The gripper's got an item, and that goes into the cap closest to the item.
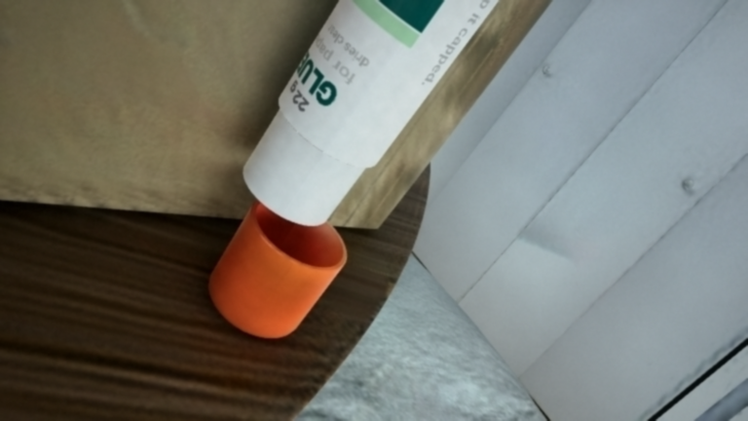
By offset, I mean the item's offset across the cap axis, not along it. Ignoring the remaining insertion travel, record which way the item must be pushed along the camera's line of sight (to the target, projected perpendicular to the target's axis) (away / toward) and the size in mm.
Toward, 2.1 mm
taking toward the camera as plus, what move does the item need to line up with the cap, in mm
+2.1 mm
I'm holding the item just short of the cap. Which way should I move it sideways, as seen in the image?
Right.
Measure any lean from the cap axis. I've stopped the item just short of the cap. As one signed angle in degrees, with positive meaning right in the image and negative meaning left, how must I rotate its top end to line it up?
-2°
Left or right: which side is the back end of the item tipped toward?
Right
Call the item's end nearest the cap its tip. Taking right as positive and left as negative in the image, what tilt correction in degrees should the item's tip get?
2°
